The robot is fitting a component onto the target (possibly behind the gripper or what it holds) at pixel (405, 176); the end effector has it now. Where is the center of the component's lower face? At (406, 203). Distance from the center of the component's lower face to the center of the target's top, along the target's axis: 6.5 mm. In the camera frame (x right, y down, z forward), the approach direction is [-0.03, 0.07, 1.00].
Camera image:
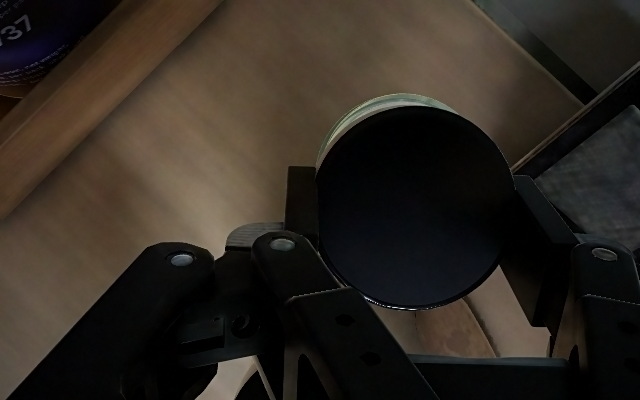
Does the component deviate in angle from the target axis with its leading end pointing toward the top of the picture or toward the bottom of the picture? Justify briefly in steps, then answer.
Leading end at (406, 203)
10 mm back along its center line: (412, 209)
If it were straight, that would be at (413, 201)
The difference has a component of 8.2 px toward the bottom of the picture
At about 4.09 px/mm, that's 8.2 / 4.09 = 2.0 mm
Its rear end leans asin(2.0 / 10) = 12° that way, so its leading end points toward the top of the picture
Answer: up
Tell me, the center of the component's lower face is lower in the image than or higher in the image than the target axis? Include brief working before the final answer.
Leading end at (406, 203), target at (405, 176)
Gap along the axis ≈ 6.5 mm
Pushed straight on, it lands at (402, 205)
Its miss has a component of 29.2 px toward the bottom of the picture
Scale that way ≈ 3.69 px/mm
Offset = 29.2 / 3.69 = 7.9 mm
Answer: lower
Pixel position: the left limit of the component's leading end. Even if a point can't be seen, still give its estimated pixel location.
(308, 203)
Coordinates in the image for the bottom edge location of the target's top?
(406, 261)
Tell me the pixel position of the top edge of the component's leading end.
(408, 104)
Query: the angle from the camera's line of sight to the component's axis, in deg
12
